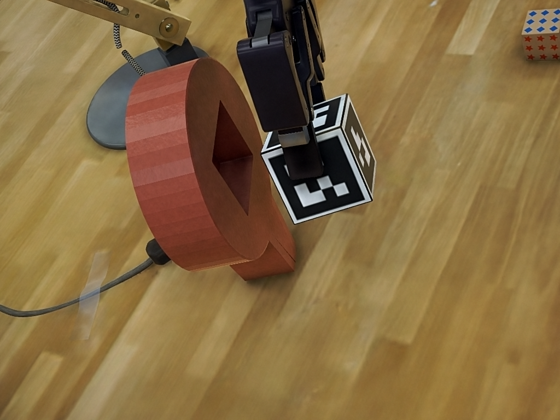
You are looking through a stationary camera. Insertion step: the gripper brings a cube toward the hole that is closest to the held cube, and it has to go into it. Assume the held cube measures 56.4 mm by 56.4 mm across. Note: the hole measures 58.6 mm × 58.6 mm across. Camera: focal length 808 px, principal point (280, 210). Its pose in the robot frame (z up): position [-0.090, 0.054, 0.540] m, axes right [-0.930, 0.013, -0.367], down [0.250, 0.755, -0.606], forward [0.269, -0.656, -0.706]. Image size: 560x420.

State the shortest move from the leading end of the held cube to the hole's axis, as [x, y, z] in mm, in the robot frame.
[-0.4, -7.3, 15.8]
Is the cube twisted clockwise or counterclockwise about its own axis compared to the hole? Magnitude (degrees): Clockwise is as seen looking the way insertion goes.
Clockwise, 20.9°
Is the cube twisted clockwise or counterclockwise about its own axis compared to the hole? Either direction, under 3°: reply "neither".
Clockwise
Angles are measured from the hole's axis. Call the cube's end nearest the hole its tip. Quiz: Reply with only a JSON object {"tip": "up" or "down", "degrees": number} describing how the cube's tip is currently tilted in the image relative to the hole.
{"tip": "down", "degrees": 4.6}
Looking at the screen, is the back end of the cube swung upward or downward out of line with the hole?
upward
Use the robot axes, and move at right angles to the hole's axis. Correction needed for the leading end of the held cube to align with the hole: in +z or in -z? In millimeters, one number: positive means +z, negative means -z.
15.8
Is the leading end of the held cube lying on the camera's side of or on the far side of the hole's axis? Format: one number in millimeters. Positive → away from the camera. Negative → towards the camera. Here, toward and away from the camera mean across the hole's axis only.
5.8
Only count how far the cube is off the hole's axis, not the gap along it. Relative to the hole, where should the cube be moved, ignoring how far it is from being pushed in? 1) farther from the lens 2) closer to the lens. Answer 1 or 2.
2
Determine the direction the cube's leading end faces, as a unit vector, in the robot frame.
[1.00, -0.01, -0.06]
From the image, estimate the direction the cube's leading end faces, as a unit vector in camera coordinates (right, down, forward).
[-0.91, 0.28, 0.32]
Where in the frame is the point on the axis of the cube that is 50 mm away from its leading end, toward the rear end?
(351, 148)
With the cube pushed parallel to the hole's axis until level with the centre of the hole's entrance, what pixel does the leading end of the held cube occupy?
(242, 180)
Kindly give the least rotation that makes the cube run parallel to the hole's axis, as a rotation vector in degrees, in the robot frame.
[0, -4, -3]
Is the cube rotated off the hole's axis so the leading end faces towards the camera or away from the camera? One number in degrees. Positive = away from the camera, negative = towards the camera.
0.4
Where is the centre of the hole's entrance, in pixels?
(234, 158)
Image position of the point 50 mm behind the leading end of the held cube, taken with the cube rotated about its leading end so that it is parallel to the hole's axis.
(352, 154)
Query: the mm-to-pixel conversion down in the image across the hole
1.5
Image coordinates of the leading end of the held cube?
(283, 171)
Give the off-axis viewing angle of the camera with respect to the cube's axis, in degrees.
72.5°
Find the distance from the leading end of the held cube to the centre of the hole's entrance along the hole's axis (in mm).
30.4 mm
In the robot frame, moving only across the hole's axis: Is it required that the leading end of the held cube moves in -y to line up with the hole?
Yes
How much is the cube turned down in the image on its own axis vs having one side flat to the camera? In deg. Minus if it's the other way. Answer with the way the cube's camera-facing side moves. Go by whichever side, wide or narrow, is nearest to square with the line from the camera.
22.7
